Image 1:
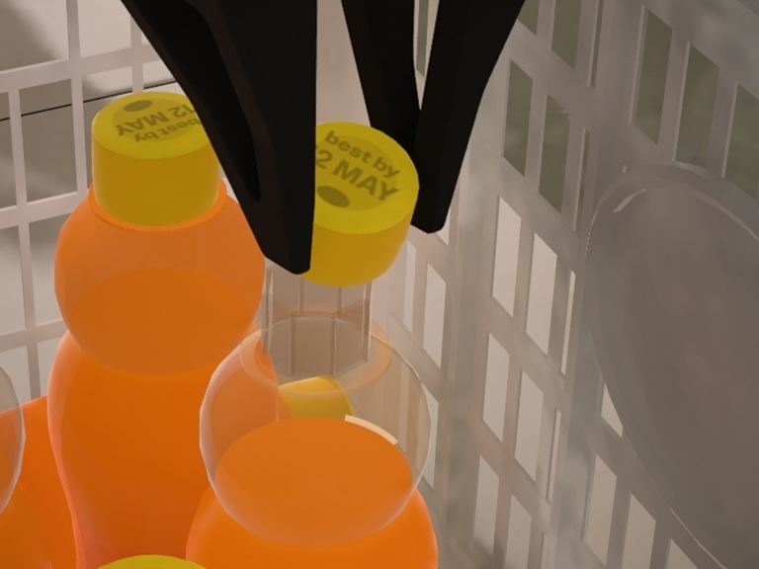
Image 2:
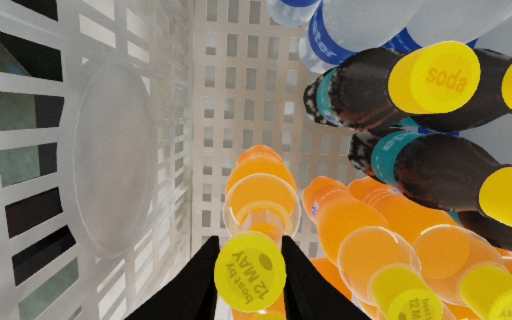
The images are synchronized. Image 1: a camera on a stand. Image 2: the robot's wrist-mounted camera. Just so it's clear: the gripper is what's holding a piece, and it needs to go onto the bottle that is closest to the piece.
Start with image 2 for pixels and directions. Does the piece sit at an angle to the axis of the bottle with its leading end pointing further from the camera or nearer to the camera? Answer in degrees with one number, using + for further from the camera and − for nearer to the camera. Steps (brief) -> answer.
If it were straight, the piece would be seen about 33° from end-on
It's seen about 12° from end-on
Its rear end leans 33 - 12 = 21° nearer to the camera, so its leading end points further from the camera
Final answer: 21

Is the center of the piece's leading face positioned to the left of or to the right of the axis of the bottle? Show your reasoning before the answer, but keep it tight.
Leading end at (250,262), bottle at (263,242)
Gap along the axis ≈ 8.1 mm
Pushed straight on, it lands at (250,252)
Its miss has a component of 12.6 px to the left
Scale that way ≈ 2.08 px/mm
Offset = 12.6 / 2.08 = 6.1 mm
Final answer: Left

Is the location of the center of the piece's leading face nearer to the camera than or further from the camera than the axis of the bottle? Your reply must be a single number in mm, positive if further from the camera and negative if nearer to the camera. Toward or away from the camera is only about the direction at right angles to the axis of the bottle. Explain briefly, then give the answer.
Image 2: leading end at (250,262), bottle at (263,242)
Image 1: leading end at (333,230), bottle at (317,284)
Let g be the gap along the axis, d the offset away from image 2's camera, and s the offset to the right in image 2
s ≈ -6.1 mm
In image 2 it looks 7.9 mm out along the axis: 0.49 g + 0.87 d + 0.04 s = 7.9
In image 1 it looks 10.7 mm out along the axis: 0.82 g + 0.5 d - 0.28 s = 10.7
Solving: g = 8.0 mm, d = 4.9 mm
Final answer: 4.9

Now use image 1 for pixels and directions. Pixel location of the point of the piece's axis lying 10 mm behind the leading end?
(342,200)

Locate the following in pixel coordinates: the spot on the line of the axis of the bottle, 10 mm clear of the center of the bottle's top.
(318,242)

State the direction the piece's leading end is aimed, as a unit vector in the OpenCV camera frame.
[-0.19, 0.57, 0.80]

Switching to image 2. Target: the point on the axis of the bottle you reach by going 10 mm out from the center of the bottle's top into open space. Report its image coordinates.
(264,254)

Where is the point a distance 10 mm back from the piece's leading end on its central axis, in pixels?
(250,267)

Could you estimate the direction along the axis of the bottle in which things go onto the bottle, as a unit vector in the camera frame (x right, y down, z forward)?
[0.00, -0.19, 0.98]

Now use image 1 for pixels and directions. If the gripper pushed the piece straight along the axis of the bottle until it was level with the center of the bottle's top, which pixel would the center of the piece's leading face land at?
(332,263)
